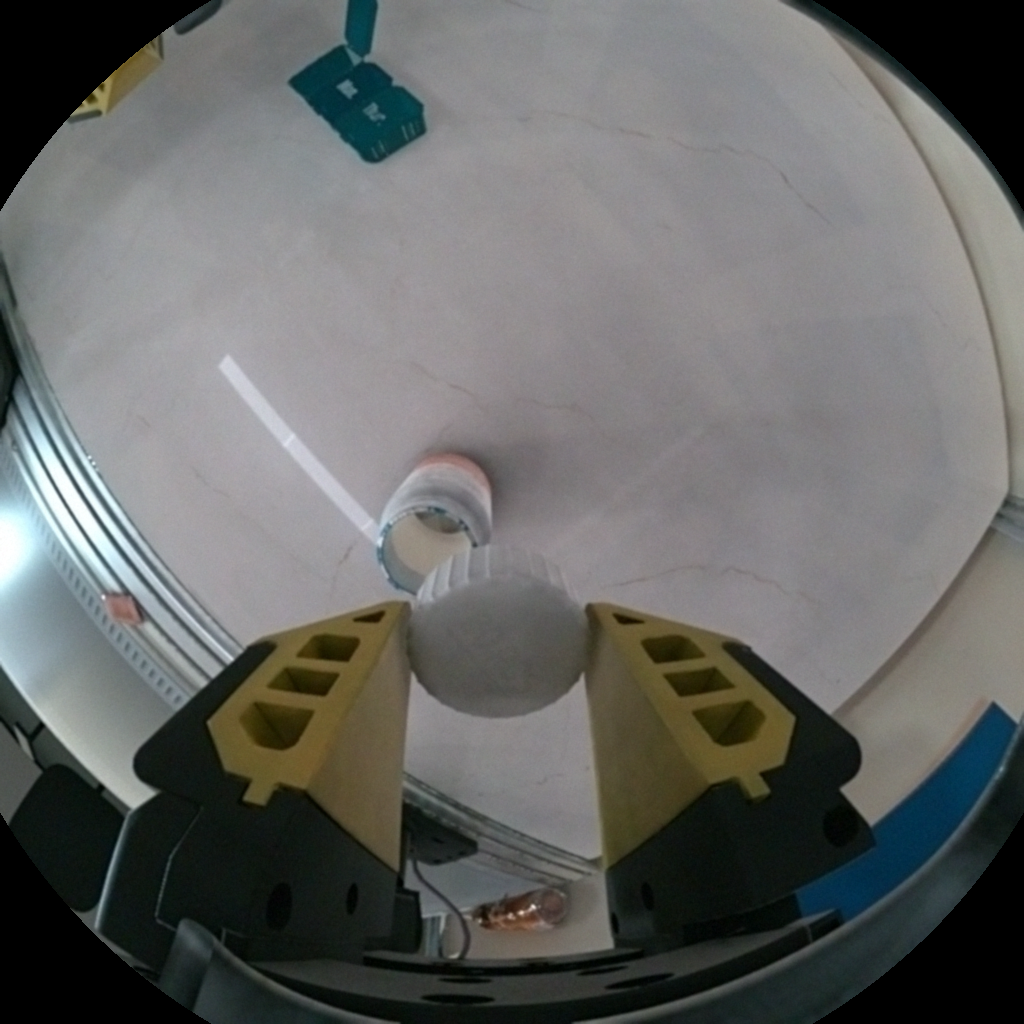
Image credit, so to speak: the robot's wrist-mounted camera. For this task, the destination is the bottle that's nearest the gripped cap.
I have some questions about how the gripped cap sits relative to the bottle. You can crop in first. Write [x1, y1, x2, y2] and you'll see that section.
[340, 410, 690, 760]
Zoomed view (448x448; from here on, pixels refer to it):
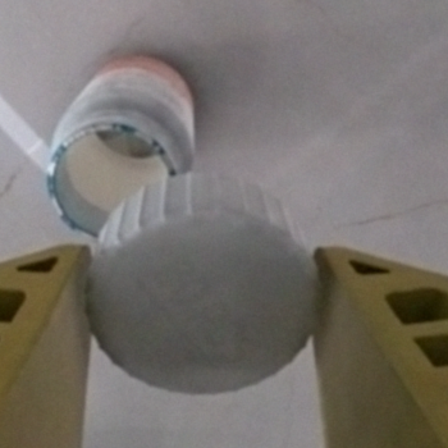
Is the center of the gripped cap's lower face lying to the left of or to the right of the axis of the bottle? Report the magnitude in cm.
Right, 2.3 cm
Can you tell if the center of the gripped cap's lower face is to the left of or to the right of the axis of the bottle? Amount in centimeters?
Right, 2.3 cm
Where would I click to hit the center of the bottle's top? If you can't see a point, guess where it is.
(111, 188)
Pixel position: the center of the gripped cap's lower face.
(201, 269)
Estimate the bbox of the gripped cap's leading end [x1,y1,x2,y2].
[95, 170, 307, 348]
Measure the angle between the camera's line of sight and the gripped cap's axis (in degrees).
33.2°
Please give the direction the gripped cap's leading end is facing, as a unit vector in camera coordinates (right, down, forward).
[-0.06, -0.31, 0.95]
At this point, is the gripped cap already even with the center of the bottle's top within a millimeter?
No
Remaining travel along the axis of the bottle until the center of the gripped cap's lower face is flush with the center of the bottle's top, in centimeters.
3.9 cm
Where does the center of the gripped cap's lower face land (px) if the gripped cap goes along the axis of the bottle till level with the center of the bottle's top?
(199, 187)
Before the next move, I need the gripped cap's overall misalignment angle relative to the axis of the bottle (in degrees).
0.5°
